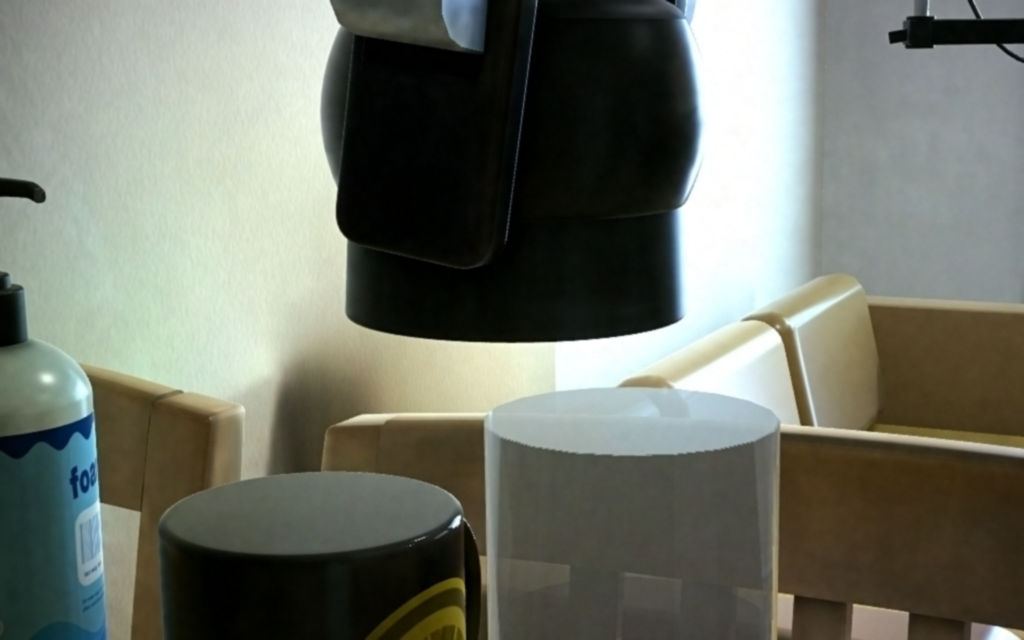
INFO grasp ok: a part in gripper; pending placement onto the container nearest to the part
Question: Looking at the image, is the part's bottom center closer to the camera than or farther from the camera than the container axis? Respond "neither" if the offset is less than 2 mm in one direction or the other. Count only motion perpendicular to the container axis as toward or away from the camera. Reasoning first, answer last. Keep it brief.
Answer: Bottom at (515, 312), container at (630, 417)
Gap along the axis ≈ 15.5 mm
Pushed straight on, it lands at (517, 419)
Its miss has a component of 1.2 px closer to the camera
Scale that way ≈ 1.63 px/mm
Offset = 1.2 / 1.63 = 0.7 mm
Answer: neither

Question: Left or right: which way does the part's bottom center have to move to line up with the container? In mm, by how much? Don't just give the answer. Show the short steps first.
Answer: Bottom at (515, 312), container at (630, 417)
Gap along the axis ≈ 15.5 mm
Pushed straight on, it lands at (517, 419)
Its miss has a component of 113.3 px left
Scale that way ≈ 7.04 px/mm
Offset = 113.3 / 7.04 = 16.1 mm
Answer: right, 16.1 mm

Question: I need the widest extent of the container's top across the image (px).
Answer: 296 px

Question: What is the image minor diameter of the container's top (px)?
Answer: 69 px

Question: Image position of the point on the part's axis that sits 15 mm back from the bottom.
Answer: (515, 205)

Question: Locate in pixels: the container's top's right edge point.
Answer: (780, 417)

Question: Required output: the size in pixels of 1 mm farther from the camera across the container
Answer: 1.6

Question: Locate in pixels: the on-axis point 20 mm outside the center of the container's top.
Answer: (630, 278)

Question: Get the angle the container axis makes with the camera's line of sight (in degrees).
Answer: 77°

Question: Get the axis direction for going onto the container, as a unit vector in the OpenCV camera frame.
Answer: [0.01, 0.99, 0.17]

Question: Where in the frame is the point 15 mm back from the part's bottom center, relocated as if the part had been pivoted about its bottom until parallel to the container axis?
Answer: (514, 205)

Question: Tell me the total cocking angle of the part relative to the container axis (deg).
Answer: 1°
